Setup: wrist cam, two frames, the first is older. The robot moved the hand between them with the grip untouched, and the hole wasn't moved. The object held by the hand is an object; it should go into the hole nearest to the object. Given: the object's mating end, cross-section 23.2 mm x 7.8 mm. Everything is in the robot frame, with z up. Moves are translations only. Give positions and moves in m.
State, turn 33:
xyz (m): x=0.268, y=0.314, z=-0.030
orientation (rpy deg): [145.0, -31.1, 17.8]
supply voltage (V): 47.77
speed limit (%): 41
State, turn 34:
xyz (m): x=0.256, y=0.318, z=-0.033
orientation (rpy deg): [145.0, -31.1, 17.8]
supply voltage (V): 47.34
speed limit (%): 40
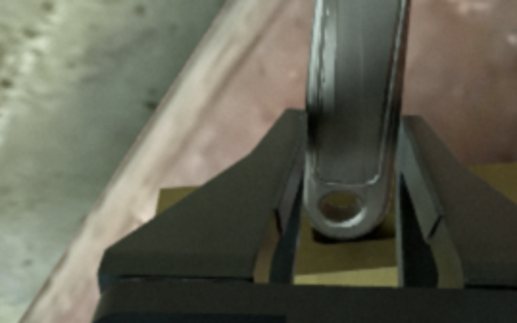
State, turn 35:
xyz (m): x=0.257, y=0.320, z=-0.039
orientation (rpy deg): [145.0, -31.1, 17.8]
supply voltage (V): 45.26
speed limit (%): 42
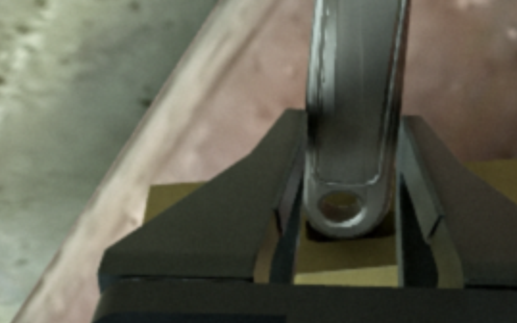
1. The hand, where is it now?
x=0.257, y=0.320, z=-0.039
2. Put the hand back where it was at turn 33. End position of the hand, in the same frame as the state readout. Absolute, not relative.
x=0.268, y=0.314, z=-0.030
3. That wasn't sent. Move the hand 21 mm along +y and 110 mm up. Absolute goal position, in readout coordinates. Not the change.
x=0.257, y=0.341, z=0.071
